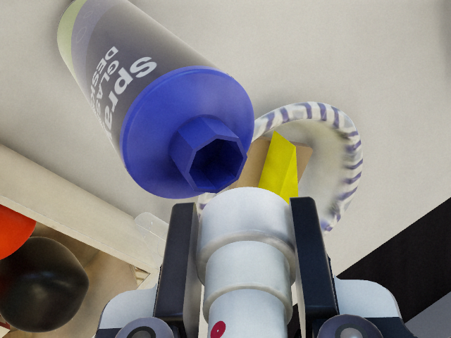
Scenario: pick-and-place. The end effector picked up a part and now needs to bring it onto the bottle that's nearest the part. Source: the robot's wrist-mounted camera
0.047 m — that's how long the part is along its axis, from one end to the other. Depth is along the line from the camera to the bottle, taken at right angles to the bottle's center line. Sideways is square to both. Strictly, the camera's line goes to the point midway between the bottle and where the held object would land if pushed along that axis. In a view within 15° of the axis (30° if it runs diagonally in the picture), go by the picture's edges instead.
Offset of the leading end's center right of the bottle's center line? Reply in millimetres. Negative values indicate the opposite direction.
-5.0
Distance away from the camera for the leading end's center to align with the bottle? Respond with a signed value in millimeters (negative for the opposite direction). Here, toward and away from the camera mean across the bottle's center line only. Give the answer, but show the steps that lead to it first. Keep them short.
Leading end at [246, 223], bottle at [217, 165]
Gap along the axis ≈ 23.4 mm
Pushed straight on, it lands at [212, 183]
Its miss has a component of 10.4 px away from the camera
Scale that way ≈ 2.35 px/mm
Offset = 10.4 / 2.35 = 4.4 mm
Answer: -4.4
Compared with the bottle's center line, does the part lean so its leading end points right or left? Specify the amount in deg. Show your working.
Leading end at [246, 223]
30 mm back along its center line: [249, 311]
If it were straight, that would be at [307, 296]
The difference has a component of 53.6 px left
At about 4.27 px/mm, that's 53.6 / 4.27 = 12.6 mm
Its rear end leans asin(12.6 / 30) = 25° that way, so its leading end points right
Answer: Right, 25°
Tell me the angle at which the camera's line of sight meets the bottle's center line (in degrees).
40°
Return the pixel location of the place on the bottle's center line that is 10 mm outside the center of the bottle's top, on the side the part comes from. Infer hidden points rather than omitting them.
[231, 180]
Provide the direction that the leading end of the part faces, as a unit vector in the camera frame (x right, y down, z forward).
[0.02, -0.58, 0.82]
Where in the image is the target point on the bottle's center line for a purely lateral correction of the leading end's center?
[253, 204]
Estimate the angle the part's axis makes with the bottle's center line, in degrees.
28°
